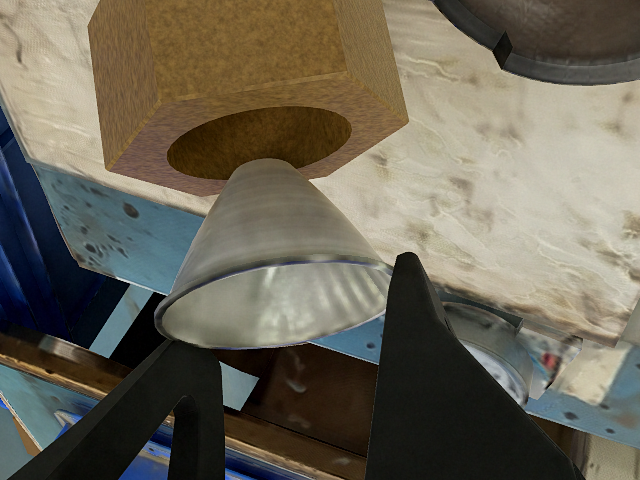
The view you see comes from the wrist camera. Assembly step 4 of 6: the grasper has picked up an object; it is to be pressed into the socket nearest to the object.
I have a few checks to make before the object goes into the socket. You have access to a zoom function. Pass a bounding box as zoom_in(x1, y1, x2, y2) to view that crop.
zoom_in(80, 10, 420, 350)
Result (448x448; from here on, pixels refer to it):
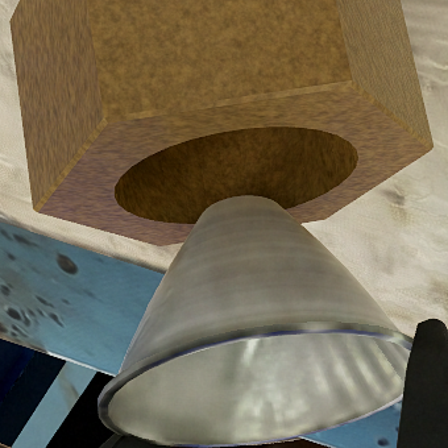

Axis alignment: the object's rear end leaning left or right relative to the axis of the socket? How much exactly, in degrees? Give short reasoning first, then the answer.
Leading end at (241, 217)
30 mm back along its center line: (266, 390)
If it were straight, that would be at (273, 398)
The difference has a component of 5.1 px left
At about 6.56 px/mm, that's 5.1 / 6.56 = 0.8 mm
Its rear end leans asin(0.8 / 30) = 2° that way, so its leading end points right
Answer: left, 2°

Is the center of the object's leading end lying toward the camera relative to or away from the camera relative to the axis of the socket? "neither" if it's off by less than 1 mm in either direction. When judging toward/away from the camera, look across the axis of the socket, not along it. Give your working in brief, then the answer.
Leading end at (241, 217), socket at (238, 181)
Gap along the axis ≈ 2.3 mm
Pushed straight in, it lands at (238, 204)
Its miss has a component of 23.7 px away from the camera
Scale that way ≈ 2.19 px/mm
Offset = 23.7 / 2.19 = 10.8 mm
Answer: away

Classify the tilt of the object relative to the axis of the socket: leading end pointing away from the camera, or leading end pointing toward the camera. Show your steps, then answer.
If it were straight, the object would be seen about 71° from end-on
It's seen about 60° from end-on
Its rear end leans 71 - 60 = 11° toward the camera, so its leading end points away from the camera
Answer: away

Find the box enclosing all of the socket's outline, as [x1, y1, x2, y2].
[114, 127, 358, 223]

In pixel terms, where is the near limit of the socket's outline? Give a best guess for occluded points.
(229, 130)

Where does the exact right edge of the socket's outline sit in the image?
(358, 160)
